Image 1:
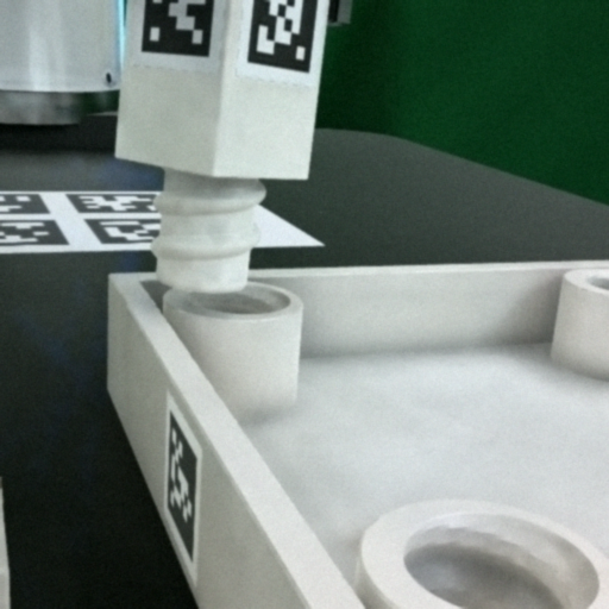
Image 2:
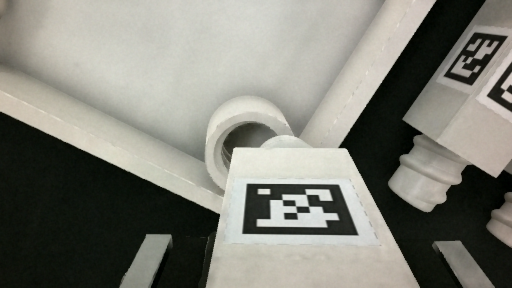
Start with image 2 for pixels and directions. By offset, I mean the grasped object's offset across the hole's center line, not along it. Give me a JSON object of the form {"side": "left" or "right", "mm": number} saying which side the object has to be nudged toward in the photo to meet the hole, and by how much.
{"side": "left", "mm": 10.6}

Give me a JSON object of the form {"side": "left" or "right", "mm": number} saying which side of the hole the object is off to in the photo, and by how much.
{"side": "right", "mm": 10.6}

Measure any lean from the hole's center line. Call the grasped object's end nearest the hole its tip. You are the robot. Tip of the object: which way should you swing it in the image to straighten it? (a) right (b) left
b

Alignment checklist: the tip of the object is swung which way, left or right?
right

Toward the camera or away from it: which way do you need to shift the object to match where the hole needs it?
Toward

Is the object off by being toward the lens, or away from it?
Away from the lens, 4.3 mm.
